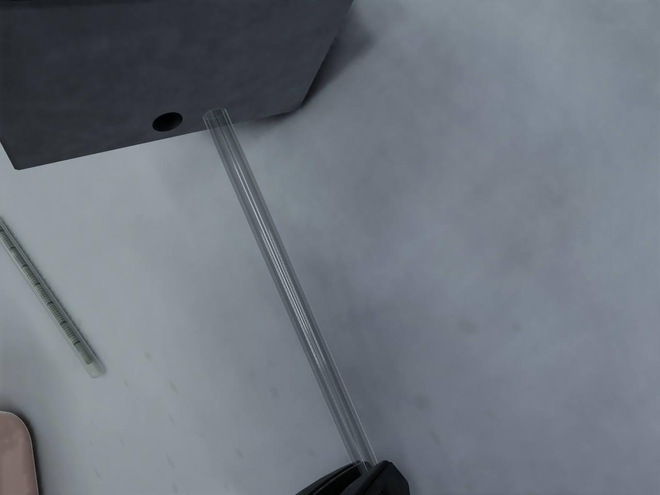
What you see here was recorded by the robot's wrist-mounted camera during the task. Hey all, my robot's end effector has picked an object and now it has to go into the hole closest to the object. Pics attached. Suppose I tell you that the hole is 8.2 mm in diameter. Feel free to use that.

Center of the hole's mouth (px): x=167, y=122
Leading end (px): x=214, y=113
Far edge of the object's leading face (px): x=216, y=118
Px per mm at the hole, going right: 3.8
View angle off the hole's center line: 58 deg
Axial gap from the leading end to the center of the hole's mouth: 0.0027 m
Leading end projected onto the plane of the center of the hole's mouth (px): x=210, y=105
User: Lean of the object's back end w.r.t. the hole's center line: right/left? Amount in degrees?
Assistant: Left, 3 deg
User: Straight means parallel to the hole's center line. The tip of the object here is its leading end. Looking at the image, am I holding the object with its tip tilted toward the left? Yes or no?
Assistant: No
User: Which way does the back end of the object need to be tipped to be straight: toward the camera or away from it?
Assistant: The back end needs to be tipped toward the camera.
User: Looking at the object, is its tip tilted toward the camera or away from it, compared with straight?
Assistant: toward
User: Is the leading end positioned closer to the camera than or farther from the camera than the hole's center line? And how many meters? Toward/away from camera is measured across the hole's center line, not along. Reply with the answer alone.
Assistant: Farther, 0.0005 m
